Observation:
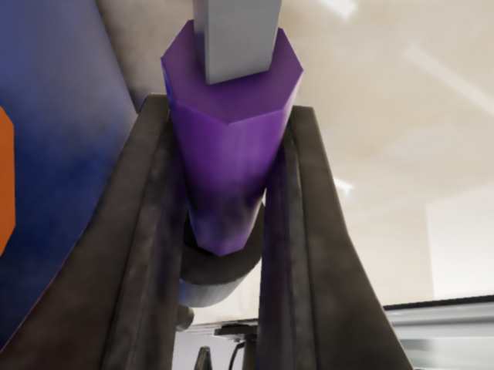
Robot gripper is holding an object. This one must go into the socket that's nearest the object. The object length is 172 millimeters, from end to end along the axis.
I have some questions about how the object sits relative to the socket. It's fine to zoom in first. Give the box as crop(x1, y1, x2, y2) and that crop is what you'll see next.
crop(120, 140, 330, 350)
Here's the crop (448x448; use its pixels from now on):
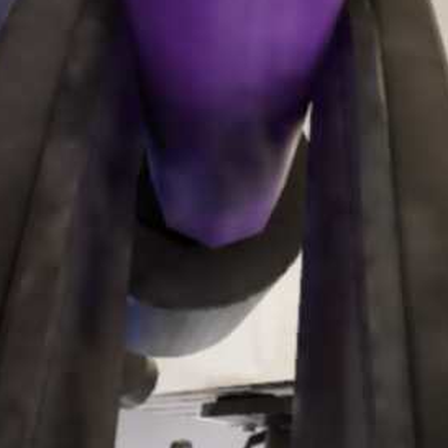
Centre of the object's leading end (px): (217, 183)
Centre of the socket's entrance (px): (193, 177)
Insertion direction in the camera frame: [-0.18, 0.41, 0.89]
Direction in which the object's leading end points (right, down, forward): [-0.08, 0.38, 0.92]
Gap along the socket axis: 4.3 mm
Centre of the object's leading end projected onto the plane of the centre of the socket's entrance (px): (213, 195)
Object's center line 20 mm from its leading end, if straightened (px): (244, 115)
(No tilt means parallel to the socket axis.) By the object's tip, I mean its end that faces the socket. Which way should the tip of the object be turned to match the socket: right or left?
Left
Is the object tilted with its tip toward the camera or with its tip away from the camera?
It's tilted 4° with its tip away from the camera.
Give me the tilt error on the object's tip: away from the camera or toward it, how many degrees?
Away from the camera, 4°
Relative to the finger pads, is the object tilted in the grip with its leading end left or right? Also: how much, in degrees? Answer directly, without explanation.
0 degrees
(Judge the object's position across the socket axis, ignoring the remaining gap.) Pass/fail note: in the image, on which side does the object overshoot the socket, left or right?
Right
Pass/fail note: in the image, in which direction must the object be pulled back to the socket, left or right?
Left
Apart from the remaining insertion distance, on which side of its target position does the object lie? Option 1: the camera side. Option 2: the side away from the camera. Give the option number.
1
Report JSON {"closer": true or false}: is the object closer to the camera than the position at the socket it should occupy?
{"closer": true}
